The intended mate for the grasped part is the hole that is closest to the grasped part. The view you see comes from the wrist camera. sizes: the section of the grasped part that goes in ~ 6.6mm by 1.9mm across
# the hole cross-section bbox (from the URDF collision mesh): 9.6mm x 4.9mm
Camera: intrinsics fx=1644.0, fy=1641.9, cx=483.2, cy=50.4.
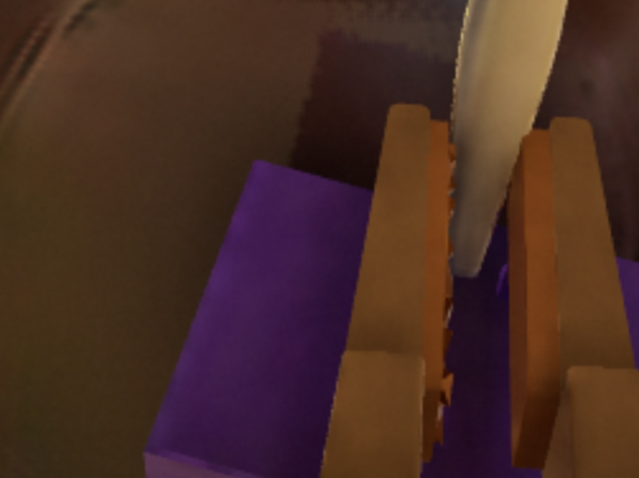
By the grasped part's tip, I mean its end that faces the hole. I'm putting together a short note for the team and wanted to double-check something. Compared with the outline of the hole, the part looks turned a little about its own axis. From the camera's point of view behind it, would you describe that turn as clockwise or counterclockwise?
Counterclockwise
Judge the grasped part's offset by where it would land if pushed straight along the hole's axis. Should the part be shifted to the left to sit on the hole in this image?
No
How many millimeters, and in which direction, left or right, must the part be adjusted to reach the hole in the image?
9 mm, right
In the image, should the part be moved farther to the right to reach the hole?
Yes
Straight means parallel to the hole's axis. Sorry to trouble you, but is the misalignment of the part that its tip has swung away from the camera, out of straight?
No
